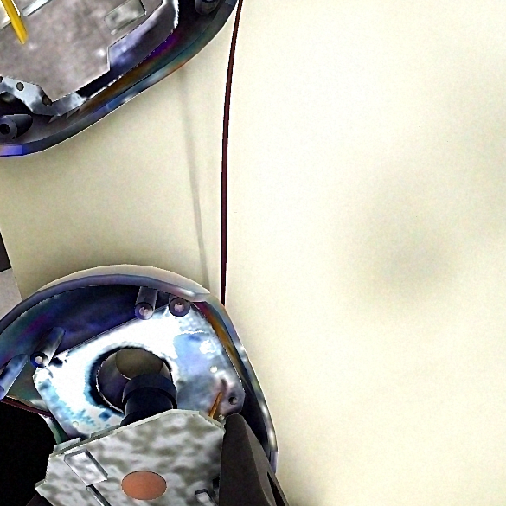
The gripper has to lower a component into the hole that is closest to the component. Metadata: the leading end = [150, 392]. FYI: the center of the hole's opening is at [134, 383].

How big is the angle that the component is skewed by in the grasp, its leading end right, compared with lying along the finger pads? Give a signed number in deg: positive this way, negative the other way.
-1

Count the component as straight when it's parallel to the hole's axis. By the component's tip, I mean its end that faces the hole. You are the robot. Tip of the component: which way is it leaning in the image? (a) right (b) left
b

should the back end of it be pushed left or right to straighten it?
left

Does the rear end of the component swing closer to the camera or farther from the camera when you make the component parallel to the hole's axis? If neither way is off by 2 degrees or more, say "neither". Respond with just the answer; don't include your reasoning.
closer

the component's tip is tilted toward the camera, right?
yes
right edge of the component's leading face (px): [177, 396]
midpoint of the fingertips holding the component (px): [150, 459]
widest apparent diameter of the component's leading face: 53 px
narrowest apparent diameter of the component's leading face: 40 px
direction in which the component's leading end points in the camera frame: [0.02, -0.57, 0.82]
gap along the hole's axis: 5 mm
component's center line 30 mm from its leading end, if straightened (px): [140, 459]
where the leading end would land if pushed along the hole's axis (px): [151, 383]
